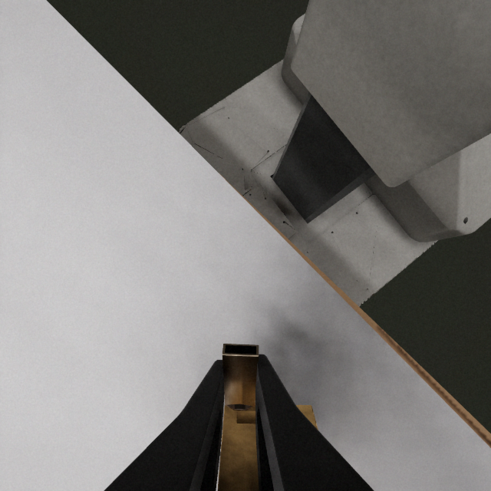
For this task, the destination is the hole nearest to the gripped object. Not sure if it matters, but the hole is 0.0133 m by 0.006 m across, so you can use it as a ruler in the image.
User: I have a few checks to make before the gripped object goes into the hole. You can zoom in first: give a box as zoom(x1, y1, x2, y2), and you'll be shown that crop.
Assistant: zoom(170, 270, 330, 430)
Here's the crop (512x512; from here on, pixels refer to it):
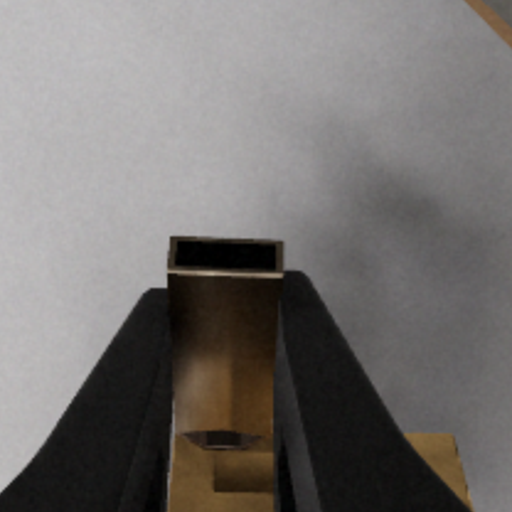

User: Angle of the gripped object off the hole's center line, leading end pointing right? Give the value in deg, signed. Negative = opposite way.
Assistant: 0

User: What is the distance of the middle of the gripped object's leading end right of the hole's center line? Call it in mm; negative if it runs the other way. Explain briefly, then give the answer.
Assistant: Leading end at (223, 433), hole at (267, 472)
Gap along the axis ≈ 2.4 mm
Pushed straight in, it lands at (223, 448)
Its miss has a component of 44.7 px left
Scale that way ≈ 8.04 px/mm
Offset = 44.7 / 8.04 = 5.6 mm
Final answer: -5.6

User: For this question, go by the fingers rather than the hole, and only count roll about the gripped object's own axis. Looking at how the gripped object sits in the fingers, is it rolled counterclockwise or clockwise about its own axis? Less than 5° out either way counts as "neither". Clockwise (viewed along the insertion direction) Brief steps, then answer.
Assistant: Across its leading end, its midline runs from (193, 431) to (253, 434)
Square in the fingers, that would run from (193, 432) to (253, 433)
So it's rolled about 1° clockwise
Final answer: neither

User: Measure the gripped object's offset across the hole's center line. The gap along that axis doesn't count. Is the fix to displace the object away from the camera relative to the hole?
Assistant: No

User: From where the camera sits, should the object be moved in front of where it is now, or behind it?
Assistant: in front

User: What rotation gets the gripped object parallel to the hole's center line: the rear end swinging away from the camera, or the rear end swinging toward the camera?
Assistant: away

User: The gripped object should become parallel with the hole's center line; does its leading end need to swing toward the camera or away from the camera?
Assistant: toward

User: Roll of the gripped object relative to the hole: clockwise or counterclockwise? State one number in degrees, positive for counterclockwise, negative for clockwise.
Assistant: -2

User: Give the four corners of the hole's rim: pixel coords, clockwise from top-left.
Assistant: (213, 451), (319, 453), (323, 494), (212, 492)

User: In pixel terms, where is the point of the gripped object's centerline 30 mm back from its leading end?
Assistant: (225, 296)

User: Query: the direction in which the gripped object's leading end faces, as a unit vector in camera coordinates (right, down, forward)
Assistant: [-0.02, 0.81, 0.59]

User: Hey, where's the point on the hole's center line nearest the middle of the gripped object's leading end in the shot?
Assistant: (267, 456)
